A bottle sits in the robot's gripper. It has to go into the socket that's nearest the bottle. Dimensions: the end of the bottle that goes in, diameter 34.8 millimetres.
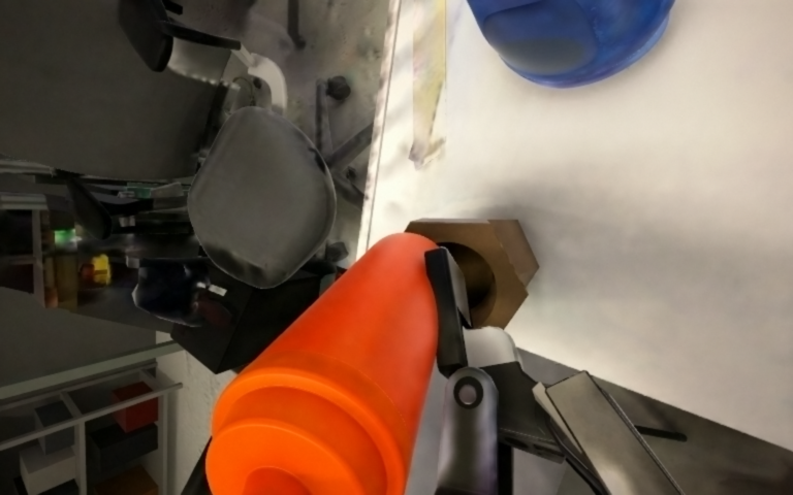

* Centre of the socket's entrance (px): (447, 289)
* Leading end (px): (407, 275)
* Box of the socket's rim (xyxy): [400, 242, 496, 336]
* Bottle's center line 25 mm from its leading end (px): (391, 302)
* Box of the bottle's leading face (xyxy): [364, 231, 452, 315]
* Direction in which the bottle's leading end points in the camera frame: [0.23, -0.28, 0.93]

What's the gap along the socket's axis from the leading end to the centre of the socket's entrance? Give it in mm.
Unclear when looking along the axis: probably 0 to 10 mm. A look from the side would settle it.
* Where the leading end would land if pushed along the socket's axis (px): (408, 273)
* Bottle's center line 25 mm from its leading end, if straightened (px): (393, 289)

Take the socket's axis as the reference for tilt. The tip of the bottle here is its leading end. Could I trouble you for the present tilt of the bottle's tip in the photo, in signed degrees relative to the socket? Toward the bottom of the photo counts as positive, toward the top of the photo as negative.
-9.9°

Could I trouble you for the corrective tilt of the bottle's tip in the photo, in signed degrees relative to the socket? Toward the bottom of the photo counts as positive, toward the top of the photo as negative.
+9.9°

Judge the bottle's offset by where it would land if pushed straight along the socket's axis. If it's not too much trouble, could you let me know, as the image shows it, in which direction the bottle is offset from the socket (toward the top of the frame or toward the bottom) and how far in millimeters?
Toward the top of the frame, 6 mm

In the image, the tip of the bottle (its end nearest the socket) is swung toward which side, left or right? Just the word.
right

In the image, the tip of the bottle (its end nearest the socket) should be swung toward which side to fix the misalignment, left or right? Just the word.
left
